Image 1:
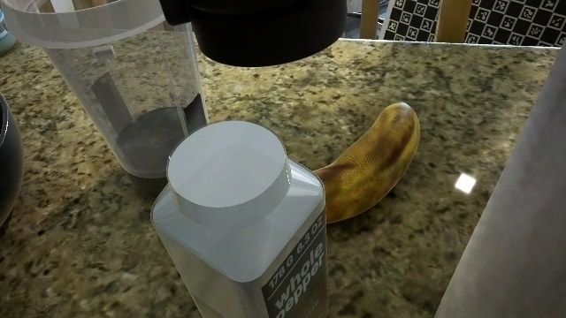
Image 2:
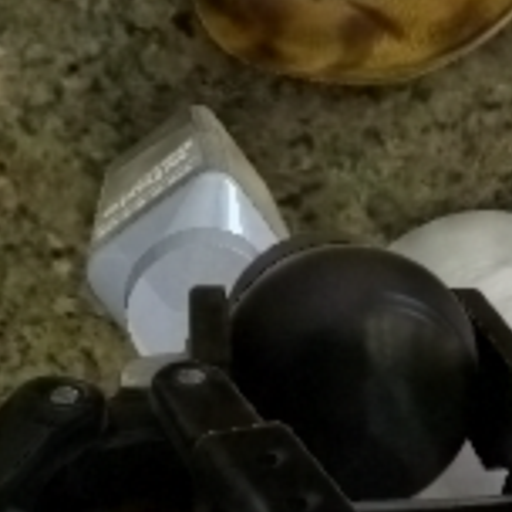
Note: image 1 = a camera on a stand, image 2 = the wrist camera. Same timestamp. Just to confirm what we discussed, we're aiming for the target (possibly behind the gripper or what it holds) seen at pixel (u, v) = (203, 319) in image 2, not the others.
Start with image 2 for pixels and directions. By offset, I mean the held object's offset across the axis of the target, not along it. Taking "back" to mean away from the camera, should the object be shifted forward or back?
back

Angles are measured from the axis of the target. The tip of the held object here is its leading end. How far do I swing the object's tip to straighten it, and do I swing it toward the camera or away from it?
6°, toward the camera

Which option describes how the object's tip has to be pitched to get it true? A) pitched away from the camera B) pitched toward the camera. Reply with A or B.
B

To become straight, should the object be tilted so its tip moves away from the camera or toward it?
It should be tilted so its tip moves toward the camera.

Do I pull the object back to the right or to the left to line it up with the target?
left

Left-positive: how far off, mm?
-27.3 mm
